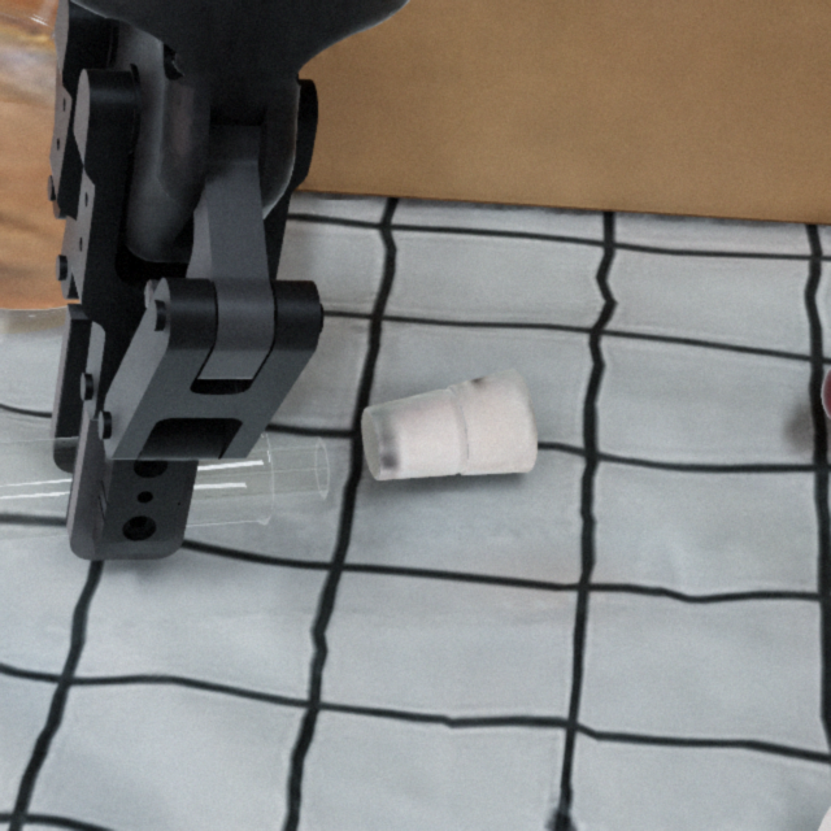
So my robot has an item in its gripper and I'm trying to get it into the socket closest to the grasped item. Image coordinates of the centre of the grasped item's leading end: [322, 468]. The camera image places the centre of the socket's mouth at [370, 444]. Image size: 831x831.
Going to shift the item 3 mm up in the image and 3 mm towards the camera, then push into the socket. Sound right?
No. Tilt the item's back end 4.8° down in the image, pivoting on its leading end. Then make that move, and guide it straight in.
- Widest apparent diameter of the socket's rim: 66 px
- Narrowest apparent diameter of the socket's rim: 14 px
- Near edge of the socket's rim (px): [377, 442]
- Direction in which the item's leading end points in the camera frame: [0.96, -0.07, 0.26]
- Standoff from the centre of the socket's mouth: 10 mm
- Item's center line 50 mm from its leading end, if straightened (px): [75, 507]
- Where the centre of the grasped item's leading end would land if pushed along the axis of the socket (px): [370, 460]
